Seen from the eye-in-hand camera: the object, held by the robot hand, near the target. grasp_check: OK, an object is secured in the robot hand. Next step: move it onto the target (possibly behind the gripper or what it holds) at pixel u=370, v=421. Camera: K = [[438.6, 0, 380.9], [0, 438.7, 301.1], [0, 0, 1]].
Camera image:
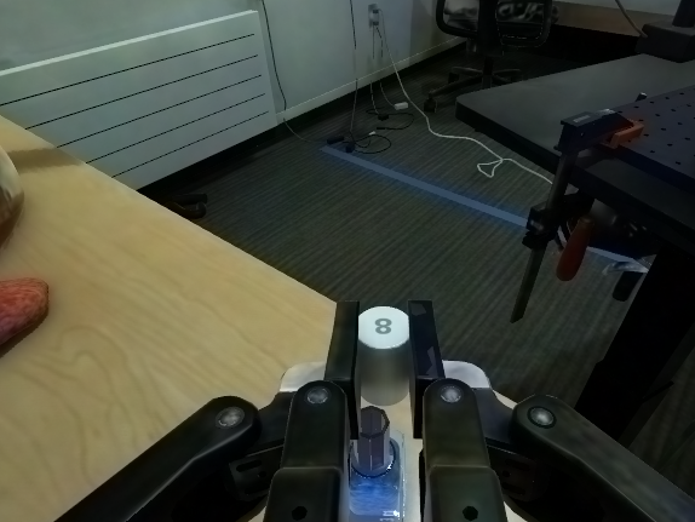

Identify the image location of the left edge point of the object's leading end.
(356, 384)

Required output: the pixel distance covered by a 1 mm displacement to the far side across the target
2.5

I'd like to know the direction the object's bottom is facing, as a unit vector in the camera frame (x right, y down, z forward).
[0.01, 0.72, 0.69]

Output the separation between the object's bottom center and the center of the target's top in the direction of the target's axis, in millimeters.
20.1

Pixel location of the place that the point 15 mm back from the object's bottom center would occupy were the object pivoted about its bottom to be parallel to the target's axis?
(383, 354)

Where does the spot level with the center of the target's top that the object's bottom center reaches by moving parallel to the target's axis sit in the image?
(383, 416)

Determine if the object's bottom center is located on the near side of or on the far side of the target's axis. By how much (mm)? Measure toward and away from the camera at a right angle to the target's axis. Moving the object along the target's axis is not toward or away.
2.2 mm to the far side

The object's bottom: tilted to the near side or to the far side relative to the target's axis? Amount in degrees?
1 degree to the near side
